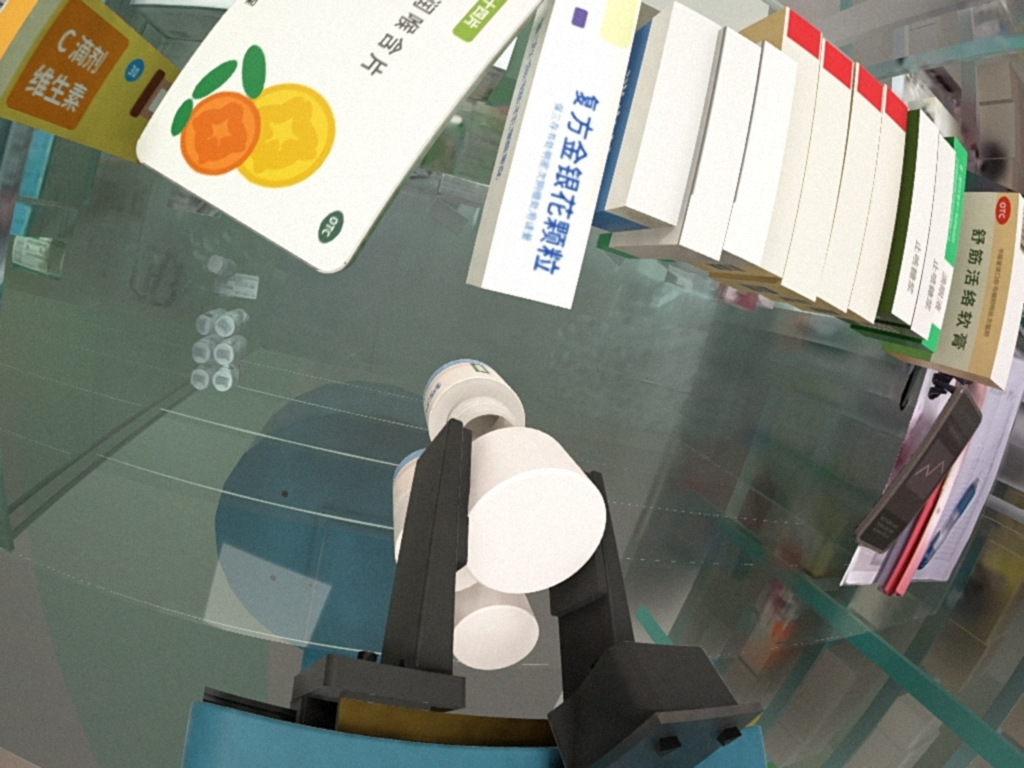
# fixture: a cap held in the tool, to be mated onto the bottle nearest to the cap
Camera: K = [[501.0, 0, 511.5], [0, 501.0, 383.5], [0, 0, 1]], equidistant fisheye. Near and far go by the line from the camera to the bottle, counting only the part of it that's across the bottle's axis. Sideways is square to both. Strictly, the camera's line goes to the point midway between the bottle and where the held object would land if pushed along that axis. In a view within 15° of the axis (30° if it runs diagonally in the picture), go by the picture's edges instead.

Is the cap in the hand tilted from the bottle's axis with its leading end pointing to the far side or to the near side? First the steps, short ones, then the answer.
If it were straight, the cap would be seen about 29° from end-on
It's seen about 35° from end-on
Its rear end leans 35 - 29 = 6° to the far side, so its leading end points to the near side
=> Near side
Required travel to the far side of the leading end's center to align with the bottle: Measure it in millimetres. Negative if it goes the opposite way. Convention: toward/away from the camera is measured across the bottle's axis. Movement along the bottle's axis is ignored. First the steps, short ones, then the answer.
Leading end at (508, 487), bottle at (488, 444)
Gap along the axis ≈ 35.3 mm
Pushed straight on, it lands at (487, 446)
Its miss has a component of 1.4 px to the far side
Scale that way ≈ 2.51 px/mm
Offset = 1.4 / 2.51 = 0.6 mm
=> -0.6
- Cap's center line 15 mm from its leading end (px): (523, 514)
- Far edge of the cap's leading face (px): (532, 531)
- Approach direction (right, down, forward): [-0.23, -0.23, 0.95]
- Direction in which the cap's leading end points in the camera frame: [-0.28, -0.32, 0.90]
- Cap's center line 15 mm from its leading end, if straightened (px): (520, 510)
